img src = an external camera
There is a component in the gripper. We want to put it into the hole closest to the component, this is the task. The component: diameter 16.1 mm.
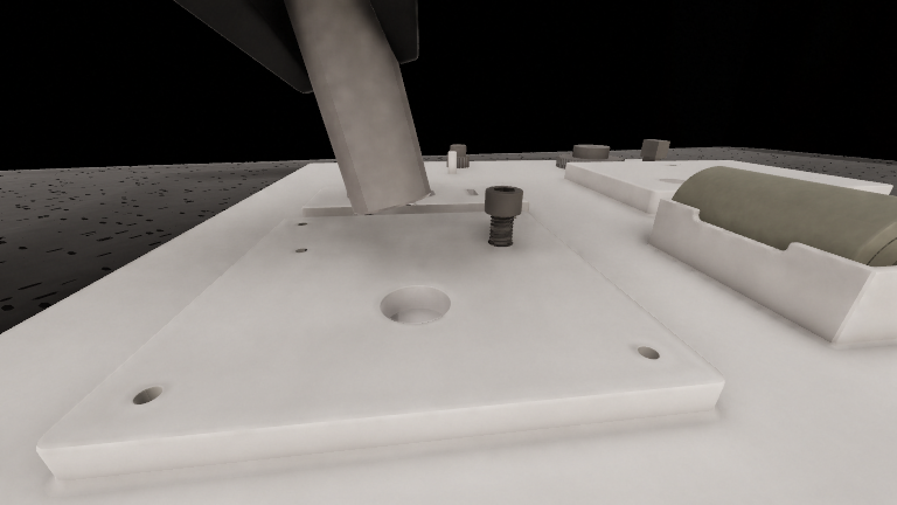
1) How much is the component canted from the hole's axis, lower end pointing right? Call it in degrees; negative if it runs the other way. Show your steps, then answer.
Lower end at (393, 203)
30 mm back along its center line: (345, 40)
If it were straight, that would be at (382, 29)
The difference has a component of 39.4 px left
At about 5.92 px/mm, that's 39.4 / 5.92 = 6.7 mm
Its rear end leans asin(6.7 / 30) = 13° that way, so its lower end points right
Answer: 13
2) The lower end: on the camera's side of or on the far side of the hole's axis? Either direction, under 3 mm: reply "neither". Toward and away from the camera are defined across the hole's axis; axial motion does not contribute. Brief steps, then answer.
Lower end at (393, 203), hole at (415, 302)
Gap along the axis ≈ 26.1 mm
Pushed straight in, it lands at (400, 312)
Its miss has a component of 8.6 px towards the camera
Scale that way ≈ 2.26 px/mm
Offset = 8.6 / 2.26 = 3.8 mm
Answer: Camera's side
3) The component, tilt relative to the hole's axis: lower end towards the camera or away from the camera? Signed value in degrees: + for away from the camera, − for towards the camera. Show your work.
If it were straight, the component would be seen about 75° from end-on
It's seen about 84° from end-on
Its rear end leans 84 - 75 = 9° away from the camera, so its lower end points towards the camera
Answer: -9
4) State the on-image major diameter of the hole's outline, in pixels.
70 px
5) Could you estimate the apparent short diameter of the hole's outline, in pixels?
37 px
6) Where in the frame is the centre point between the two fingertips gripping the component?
(355, 72)
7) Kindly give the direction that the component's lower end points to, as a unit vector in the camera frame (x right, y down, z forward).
[0.23, 0.93, 0.29]
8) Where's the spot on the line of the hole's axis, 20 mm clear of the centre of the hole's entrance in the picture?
(412, 225)
